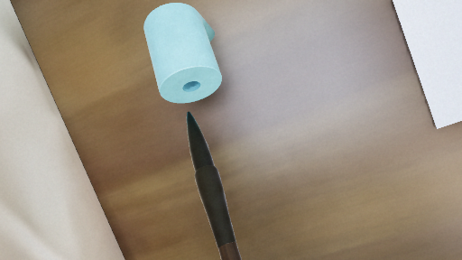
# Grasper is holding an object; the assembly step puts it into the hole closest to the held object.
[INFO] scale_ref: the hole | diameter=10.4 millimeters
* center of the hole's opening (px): (191, 86)
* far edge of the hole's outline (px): (192, 91)
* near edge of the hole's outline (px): (190, 81)
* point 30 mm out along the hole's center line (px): (206, 134)
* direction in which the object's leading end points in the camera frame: [-0.31, -0.78, 0.54]
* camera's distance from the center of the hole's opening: 15.1 cm
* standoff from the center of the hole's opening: 12.7 mm
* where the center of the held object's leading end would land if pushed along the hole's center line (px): (182, 92)
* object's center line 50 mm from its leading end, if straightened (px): (213, 199)

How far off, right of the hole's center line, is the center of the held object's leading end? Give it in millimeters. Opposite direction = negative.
-5.7

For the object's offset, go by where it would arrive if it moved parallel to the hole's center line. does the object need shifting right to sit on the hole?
yes

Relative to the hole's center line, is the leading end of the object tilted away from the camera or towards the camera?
away

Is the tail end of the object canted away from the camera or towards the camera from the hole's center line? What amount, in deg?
towards, 13 deg

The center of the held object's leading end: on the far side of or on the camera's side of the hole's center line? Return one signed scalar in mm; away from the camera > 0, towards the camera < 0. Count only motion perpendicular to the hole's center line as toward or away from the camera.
+4.0

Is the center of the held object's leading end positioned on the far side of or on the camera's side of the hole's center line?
far side
